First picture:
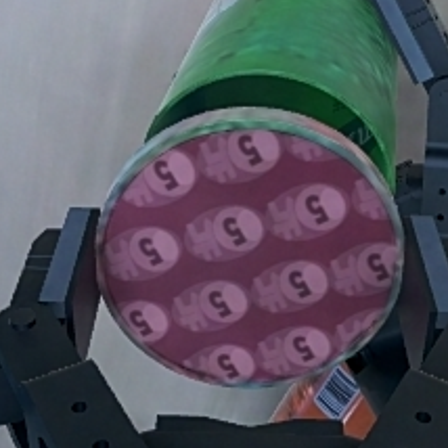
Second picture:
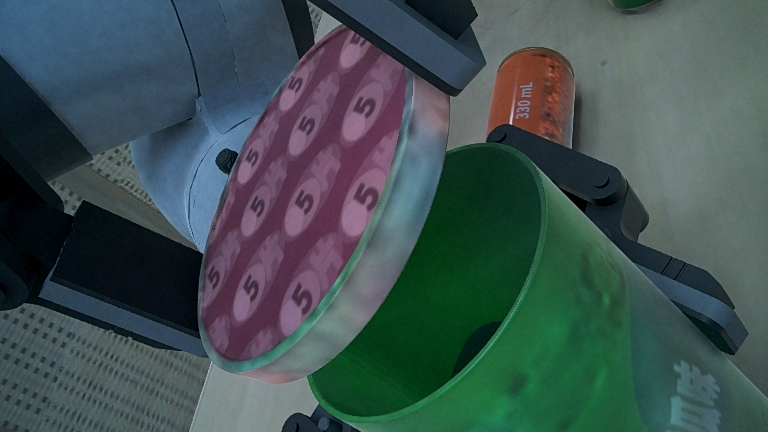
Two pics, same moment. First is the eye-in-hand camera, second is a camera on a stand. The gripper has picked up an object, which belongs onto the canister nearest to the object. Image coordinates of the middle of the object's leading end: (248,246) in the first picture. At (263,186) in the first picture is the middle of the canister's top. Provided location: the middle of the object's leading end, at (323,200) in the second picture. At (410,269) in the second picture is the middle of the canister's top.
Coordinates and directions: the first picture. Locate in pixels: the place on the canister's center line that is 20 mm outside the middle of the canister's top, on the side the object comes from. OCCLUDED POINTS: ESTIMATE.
(251,231)
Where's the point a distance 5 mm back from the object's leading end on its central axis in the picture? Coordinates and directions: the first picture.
(249,257)
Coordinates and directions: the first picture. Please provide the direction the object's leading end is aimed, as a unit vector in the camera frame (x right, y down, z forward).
[0.02, -0.41, 0.91]
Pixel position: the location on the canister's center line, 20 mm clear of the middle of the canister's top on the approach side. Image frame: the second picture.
(342,216)
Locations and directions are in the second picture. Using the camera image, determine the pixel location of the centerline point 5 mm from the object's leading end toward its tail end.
(301,190)
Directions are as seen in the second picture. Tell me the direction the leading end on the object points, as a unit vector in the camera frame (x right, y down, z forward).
[0.78, 0.37, 0.51]
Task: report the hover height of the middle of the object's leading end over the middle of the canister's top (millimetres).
24.9 mm
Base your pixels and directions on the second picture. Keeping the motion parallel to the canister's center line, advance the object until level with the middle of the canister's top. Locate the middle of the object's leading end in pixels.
(409,266)
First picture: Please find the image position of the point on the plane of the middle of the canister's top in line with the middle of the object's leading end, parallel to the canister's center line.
(264,189)
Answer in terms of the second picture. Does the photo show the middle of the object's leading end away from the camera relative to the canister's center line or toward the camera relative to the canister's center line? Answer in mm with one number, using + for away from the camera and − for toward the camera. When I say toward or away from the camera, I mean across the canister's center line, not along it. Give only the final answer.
0.8
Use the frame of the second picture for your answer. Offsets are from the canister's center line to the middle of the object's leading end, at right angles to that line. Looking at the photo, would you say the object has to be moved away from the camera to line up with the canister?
No
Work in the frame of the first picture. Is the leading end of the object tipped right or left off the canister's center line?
Left
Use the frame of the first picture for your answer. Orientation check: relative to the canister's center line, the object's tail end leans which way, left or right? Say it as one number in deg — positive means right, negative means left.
8
